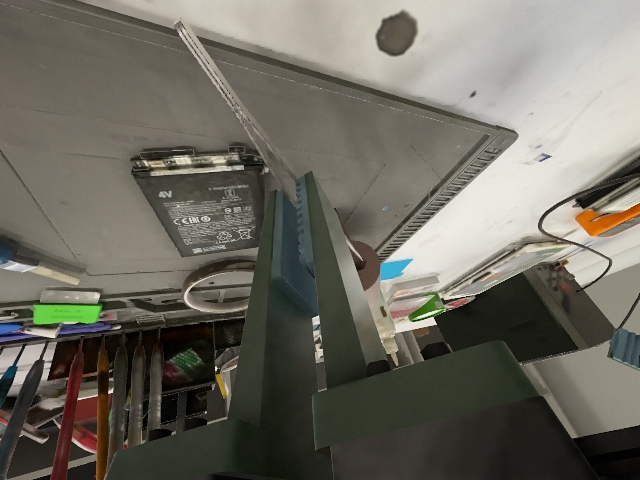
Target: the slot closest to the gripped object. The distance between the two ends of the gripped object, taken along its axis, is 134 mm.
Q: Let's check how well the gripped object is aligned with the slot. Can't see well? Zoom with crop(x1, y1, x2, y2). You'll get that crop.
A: crop(310, 230, 410, 330)
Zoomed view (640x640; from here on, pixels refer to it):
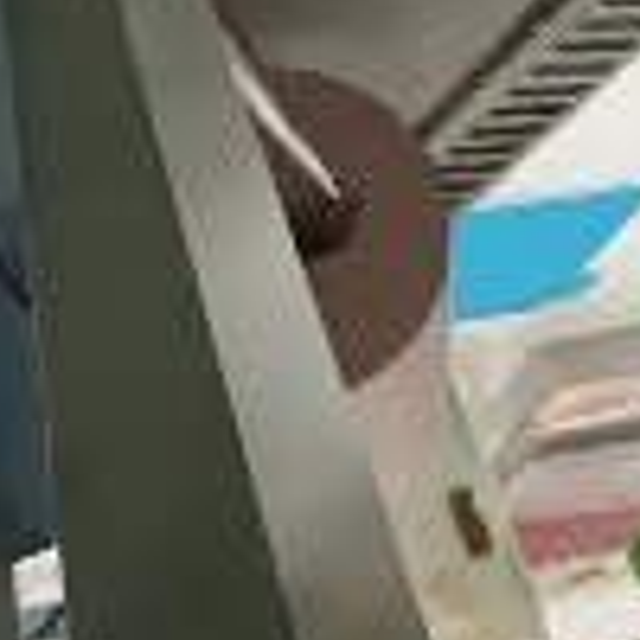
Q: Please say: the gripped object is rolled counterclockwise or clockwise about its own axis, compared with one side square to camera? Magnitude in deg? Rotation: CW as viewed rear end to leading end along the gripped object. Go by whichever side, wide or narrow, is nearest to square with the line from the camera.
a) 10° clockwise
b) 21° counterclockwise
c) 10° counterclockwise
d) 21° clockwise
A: a
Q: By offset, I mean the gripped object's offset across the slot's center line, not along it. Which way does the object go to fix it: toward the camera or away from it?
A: Away from the camera, 5.0 mm.
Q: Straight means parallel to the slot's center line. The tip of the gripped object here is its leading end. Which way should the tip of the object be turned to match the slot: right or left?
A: Left
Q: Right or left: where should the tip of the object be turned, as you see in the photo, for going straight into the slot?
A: left
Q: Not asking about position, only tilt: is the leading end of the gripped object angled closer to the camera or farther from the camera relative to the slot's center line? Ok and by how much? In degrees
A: 6° closer
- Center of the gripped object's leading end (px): (251, 238)
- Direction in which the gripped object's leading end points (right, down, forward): [0.38, 0.50, 0.78]
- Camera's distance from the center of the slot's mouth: 17.6 cm
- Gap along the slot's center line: 10.4 mm
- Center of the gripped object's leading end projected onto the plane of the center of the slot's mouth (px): (261, 275)
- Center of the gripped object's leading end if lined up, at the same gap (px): (249, 190)
